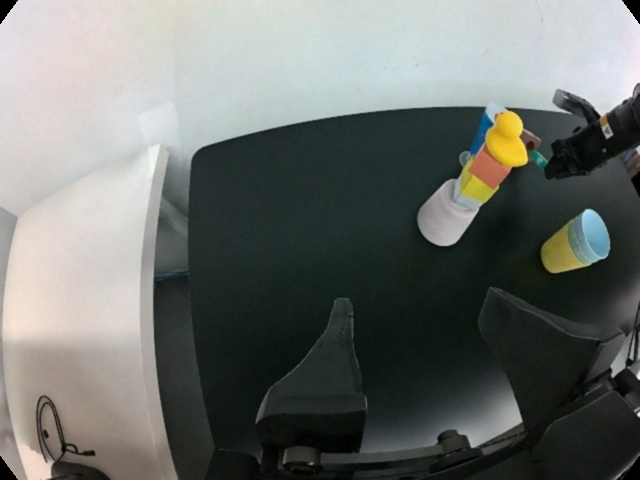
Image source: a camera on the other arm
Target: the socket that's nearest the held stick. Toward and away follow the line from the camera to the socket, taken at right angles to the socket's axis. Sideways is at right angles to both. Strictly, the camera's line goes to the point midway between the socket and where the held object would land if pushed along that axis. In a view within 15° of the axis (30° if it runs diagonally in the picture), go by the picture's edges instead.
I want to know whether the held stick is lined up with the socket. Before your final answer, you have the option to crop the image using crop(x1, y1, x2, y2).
crop(500, 100, 600, 200)
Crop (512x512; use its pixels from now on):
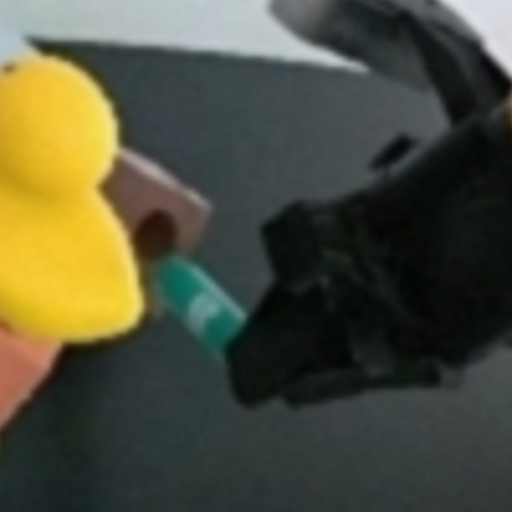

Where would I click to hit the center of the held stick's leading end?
[168, 273]

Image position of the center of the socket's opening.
[155, 236]

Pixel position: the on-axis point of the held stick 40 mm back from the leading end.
[227, 331]

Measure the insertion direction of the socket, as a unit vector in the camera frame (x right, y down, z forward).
[0.07, -0.69, 0.72]

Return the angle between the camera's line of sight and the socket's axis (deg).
43.3°

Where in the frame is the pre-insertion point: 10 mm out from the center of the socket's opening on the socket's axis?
[170, 248]

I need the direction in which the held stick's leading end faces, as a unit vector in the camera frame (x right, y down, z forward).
[0.02, -0.72, 0.69]

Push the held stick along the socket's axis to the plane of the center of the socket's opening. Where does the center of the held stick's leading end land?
[160, 266]

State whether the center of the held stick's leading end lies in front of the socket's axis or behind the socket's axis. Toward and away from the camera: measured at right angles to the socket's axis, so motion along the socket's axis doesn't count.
behind

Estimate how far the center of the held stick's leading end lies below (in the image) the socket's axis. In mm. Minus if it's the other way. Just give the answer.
8.1

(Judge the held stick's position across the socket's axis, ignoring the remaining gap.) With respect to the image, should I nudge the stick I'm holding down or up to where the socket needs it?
up
